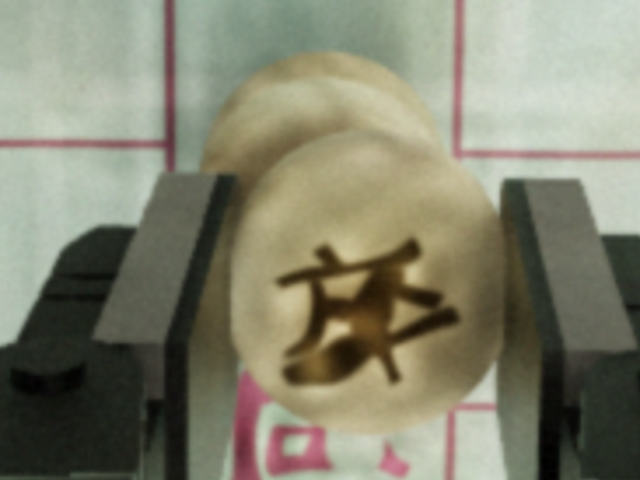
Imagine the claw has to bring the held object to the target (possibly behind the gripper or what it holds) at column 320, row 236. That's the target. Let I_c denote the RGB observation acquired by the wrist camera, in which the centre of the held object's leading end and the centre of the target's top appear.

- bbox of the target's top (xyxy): [186, 111, 454, 358]
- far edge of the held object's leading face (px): (363, 399)
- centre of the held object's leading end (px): (369, 263)
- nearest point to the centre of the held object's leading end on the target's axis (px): (319, 257)
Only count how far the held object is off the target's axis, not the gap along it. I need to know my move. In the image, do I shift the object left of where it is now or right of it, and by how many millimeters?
Left of it, 4.5 mm
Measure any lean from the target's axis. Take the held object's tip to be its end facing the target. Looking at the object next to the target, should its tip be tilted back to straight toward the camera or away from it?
Its tip should be tilted back toward the camera.
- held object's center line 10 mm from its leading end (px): (368, 295)
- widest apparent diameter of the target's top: 268 px
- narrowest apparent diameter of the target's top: 247 px
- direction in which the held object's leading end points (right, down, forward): [0.00, -0.04, 1.00]
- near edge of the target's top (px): (325, 107)
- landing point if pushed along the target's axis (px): (369, 241)
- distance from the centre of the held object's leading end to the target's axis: 4.5 mm
